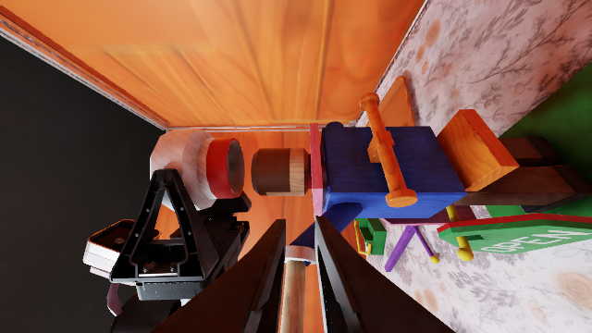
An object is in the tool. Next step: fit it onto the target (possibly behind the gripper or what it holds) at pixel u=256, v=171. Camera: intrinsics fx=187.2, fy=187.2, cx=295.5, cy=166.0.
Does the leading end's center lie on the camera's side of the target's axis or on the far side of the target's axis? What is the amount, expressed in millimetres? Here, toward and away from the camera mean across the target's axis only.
Hard to tell from this view: probably between 12.0 mm to the camera's side and 5.0 mm to the far side. I'd look again from closer, or from another side.
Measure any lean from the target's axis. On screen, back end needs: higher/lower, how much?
Higher, 2°
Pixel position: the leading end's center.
[237, 167]
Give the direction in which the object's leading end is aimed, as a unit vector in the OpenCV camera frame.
[1.00, -0.05, 0.01]
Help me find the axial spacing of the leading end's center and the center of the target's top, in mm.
18.0
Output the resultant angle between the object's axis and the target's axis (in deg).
3
